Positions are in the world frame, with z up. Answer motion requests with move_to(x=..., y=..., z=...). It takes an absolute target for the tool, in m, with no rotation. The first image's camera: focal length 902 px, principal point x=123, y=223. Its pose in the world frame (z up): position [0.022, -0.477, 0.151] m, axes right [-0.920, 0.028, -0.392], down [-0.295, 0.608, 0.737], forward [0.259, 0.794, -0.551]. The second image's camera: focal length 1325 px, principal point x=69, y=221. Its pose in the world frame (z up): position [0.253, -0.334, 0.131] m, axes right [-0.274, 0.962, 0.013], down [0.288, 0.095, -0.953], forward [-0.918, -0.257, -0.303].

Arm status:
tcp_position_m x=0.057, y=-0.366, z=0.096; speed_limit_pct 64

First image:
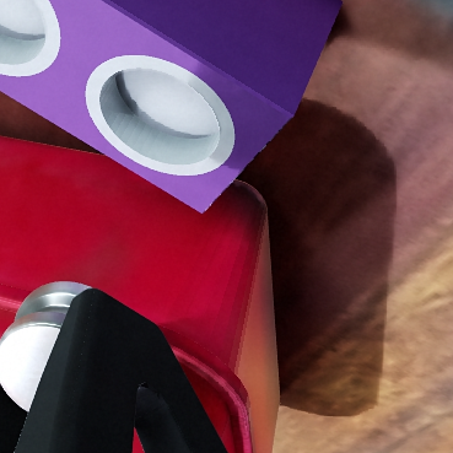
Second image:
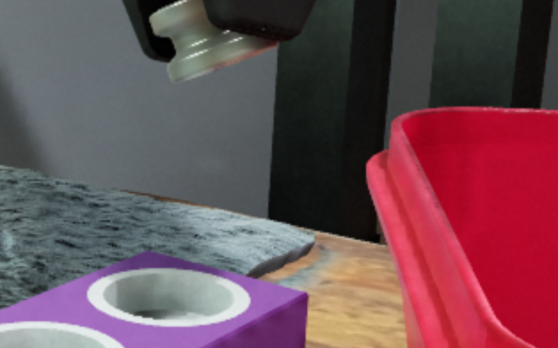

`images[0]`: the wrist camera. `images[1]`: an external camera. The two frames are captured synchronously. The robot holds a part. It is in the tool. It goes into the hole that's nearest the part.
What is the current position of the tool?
x=0.057, y=-0.366, z=0.096
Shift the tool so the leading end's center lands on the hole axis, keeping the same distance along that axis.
move_to(x=0.059, y=-0.373, z=0.096)
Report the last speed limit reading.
64%
